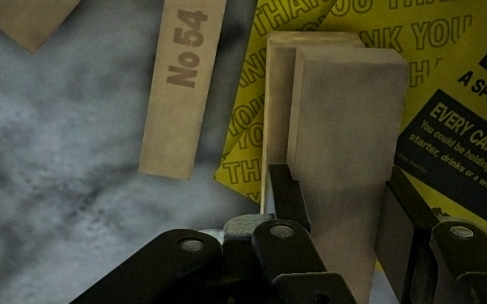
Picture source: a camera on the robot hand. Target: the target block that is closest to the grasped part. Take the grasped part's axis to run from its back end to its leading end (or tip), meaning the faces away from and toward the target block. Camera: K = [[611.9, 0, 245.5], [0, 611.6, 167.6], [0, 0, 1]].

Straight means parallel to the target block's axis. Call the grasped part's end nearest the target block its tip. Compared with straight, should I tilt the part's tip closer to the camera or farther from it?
Closer to the camera.
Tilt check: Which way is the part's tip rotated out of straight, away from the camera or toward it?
The tip is rotated 2° away from the camera.
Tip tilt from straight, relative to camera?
2° away from the camera.
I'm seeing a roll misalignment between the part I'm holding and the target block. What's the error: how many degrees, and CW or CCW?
2° CW
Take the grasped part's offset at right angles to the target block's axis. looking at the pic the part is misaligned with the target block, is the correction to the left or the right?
to the left
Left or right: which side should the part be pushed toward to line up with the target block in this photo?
left
